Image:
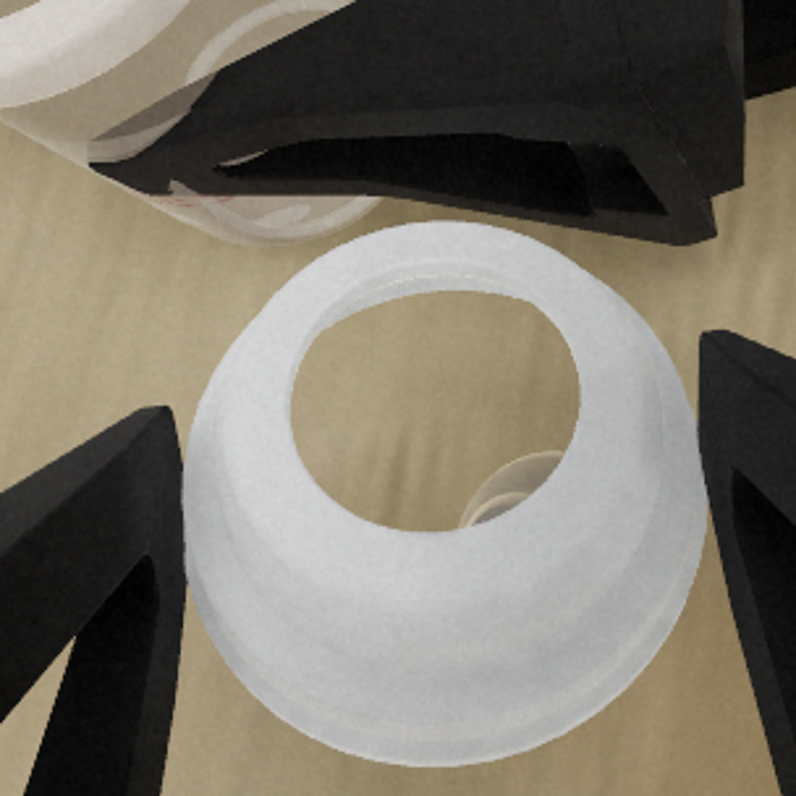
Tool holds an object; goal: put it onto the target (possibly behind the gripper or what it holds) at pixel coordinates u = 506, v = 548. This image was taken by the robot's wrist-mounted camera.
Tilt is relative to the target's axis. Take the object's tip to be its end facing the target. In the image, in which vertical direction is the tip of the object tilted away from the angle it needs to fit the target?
Down
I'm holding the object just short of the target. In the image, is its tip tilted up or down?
Down
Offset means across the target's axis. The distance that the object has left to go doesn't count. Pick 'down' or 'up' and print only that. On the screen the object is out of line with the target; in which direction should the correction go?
down
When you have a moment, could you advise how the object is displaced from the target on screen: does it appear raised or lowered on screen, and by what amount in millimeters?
Raised, 5.3 mm
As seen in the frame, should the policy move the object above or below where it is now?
Below
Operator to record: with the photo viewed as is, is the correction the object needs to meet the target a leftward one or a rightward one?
Rightward
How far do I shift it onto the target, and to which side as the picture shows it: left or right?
2.9 mm to the right
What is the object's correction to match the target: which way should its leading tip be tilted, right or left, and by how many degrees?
Right, 12 degrees
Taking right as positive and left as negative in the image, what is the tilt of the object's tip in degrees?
-12°
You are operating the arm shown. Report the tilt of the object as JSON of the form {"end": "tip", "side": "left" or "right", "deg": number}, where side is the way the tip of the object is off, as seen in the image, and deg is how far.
{"end": "tip", "side": "left", "deg": 12}
